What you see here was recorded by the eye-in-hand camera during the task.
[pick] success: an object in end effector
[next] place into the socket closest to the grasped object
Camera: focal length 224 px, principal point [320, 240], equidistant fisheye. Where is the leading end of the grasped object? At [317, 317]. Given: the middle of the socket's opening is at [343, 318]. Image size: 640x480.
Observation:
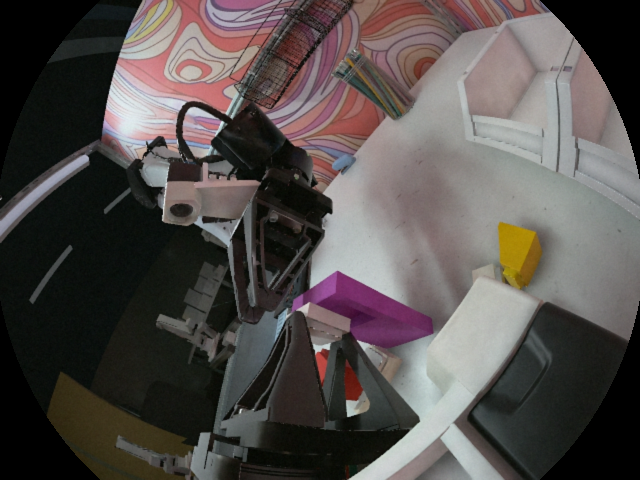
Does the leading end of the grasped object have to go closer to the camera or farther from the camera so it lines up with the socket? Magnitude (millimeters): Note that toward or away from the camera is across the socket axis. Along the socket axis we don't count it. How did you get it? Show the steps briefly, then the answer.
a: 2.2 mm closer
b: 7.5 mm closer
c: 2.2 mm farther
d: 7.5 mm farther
Leading end at [317, 317], socket at [343, 318]
Gap along the axis ≈ 4.7 mm
Pushed straight in, it lands at [318, 311]
Its miss has a component of 4.4 px closer to the camera
Scale that way ≈ 0.59 px/mm
Offset = 4.4 / 0.59 = 7.5 mm
Final answer: d
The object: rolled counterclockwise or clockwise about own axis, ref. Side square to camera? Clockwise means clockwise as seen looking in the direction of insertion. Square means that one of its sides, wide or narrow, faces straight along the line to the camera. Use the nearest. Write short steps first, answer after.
Across its leading end, its midline runs from [296, 309] to [336, 325]
Square to the camera, that would run from [294, 313] to [340, 321]
So it's rolled about 30° clockwise
Final answer: clockwise
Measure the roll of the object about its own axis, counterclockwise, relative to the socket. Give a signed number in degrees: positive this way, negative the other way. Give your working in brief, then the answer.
Across its leading end, its midline runs from [296, 309] to [336, 325]
Matched to the socket, that would run from [297, 309] to [335, 325]
So it's rolled about 1° counterclockwise
Final answer: 1
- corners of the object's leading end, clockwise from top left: [286, 315], [309, 301], [350, 318], [323, 330]
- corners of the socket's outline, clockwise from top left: [311, 317], [340, 302], [377, 318], [346, 330]
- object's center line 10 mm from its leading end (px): [315, 331]
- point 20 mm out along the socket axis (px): [342, 344]
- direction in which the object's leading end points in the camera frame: [0.14, -0.71, 0.69]
